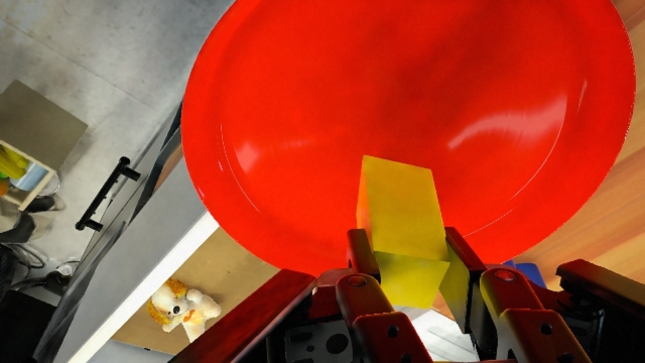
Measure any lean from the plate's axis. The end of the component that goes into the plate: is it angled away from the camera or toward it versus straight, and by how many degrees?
Toward the camera, 11°
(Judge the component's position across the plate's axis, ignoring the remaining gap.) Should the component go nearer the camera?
Yes
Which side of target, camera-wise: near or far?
Far.
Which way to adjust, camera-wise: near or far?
Near.
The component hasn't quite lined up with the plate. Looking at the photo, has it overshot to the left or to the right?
It has overshot to the left.
